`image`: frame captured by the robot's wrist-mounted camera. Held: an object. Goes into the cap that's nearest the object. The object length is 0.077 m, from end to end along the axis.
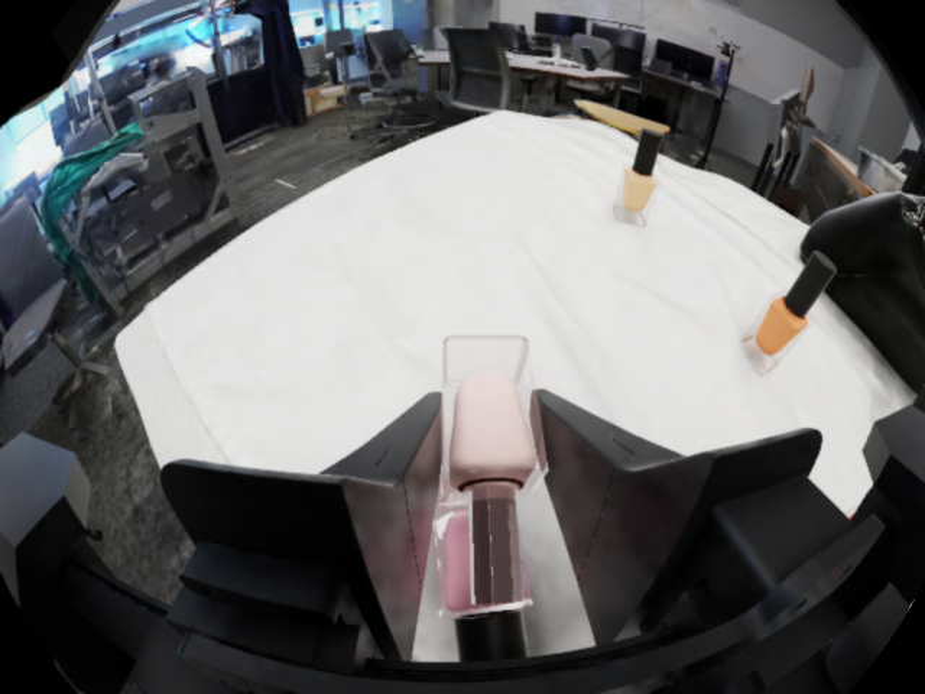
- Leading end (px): (496, 603)
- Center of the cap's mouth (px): (487, 614)
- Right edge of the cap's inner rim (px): (516, 609)
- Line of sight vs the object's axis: 88 deg
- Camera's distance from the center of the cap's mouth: 9.7 cm
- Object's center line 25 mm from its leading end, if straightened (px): (484, 512)
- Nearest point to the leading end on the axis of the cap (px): (486, 604)
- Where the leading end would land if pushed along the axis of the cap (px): (497, 612)
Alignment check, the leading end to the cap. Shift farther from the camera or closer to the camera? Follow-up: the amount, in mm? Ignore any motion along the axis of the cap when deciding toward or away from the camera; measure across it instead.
Hard to tell from this view: probably between 17.0 mm closer and 8.0 mm farther. A closer look or another angle would help.
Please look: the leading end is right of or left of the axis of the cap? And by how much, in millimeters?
2.5 mm right
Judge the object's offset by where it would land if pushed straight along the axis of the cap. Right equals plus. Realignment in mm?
-2.5 mm
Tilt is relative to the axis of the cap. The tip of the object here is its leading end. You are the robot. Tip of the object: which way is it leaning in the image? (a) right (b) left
b
